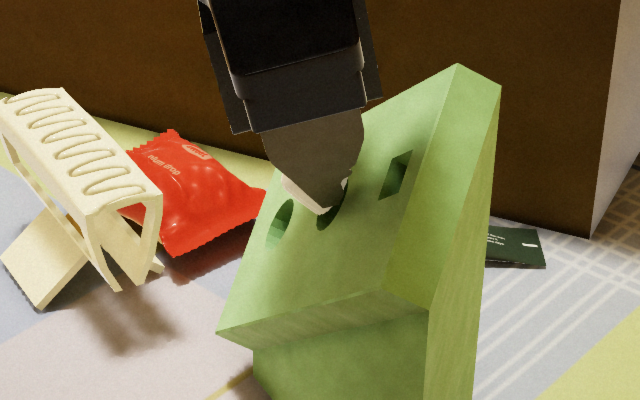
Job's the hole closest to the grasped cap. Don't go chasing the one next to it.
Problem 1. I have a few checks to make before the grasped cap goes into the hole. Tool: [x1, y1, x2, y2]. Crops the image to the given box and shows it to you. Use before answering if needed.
[290, 130, 410, 250]
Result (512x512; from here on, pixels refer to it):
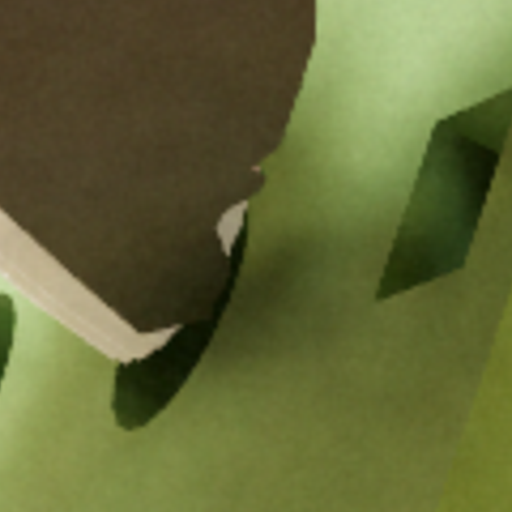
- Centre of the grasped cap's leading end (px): (177, 260)
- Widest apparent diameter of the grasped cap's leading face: 235 px
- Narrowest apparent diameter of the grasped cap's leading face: 83 px
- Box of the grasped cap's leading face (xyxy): [106, 158, 249, 362]
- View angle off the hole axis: 72.2°
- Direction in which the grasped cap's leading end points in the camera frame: [0.80, 0.49, 0.35]
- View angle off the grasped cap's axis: 69.3°
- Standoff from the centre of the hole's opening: 1.2 mm
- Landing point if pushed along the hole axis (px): (193, 267)
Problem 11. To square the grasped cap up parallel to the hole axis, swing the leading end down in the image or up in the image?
Up
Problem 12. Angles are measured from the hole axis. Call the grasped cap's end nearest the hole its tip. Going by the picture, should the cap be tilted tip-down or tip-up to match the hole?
tip-up
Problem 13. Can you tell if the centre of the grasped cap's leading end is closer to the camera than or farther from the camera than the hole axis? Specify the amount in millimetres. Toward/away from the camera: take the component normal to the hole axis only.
Farther, 1.2 mm
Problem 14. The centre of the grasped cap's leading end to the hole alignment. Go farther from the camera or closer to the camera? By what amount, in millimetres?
Closer, 1.2 mm
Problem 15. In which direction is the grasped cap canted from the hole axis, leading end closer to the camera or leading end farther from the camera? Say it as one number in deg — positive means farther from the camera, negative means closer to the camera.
+3.3
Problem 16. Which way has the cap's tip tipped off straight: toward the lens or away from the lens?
Away from the lens, by 3.3°.
